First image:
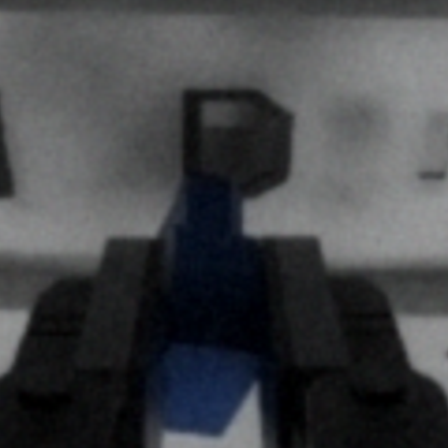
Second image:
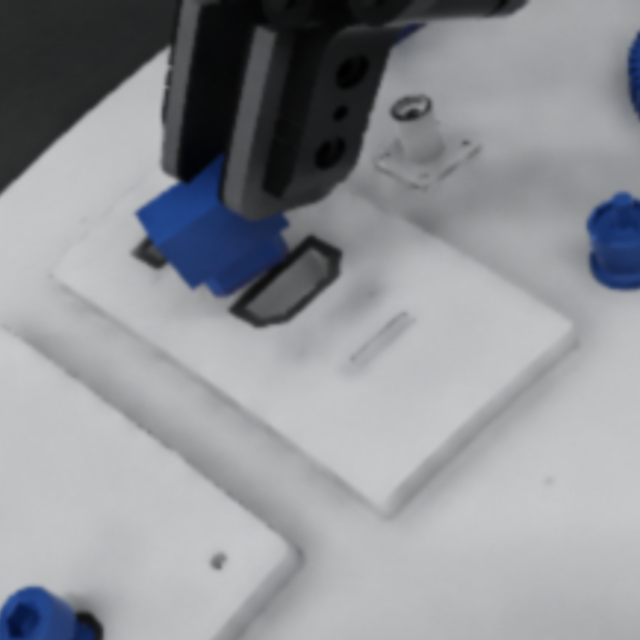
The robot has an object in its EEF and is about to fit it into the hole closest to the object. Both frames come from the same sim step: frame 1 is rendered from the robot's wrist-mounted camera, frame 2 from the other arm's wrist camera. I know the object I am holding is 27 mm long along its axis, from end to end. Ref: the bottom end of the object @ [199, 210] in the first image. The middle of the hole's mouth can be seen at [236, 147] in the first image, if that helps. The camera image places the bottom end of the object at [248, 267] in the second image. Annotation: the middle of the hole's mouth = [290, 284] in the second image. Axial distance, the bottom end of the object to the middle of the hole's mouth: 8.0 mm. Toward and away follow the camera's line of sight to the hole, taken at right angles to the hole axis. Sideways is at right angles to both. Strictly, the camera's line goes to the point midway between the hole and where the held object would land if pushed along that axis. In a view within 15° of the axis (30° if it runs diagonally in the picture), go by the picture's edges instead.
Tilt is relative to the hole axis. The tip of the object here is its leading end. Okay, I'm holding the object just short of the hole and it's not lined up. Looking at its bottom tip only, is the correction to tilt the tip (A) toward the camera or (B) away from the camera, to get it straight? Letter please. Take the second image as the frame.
A
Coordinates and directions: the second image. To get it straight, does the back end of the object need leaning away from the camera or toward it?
Away from the camera
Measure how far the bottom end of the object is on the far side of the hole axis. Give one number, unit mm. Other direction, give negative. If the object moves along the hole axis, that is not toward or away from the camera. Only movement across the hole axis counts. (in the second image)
3
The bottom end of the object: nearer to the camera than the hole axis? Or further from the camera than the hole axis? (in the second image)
further
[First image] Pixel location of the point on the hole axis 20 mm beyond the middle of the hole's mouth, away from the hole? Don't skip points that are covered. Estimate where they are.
[235, 269]
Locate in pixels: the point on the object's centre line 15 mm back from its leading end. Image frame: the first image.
[198, 308]
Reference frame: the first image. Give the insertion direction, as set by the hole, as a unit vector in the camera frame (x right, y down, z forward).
[0.00, -0.69, 0.72]
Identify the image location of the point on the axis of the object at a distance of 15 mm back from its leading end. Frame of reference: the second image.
[219, 227]
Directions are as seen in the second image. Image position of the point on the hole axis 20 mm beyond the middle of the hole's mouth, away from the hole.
[256, 229]
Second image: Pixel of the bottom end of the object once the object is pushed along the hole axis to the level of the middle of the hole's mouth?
[262, 288]
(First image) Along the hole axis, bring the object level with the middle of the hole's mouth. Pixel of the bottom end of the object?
[201, 164]
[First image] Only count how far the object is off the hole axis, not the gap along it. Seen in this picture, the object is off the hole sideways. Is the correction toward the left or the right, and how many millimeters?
Toward the right, 5 mm
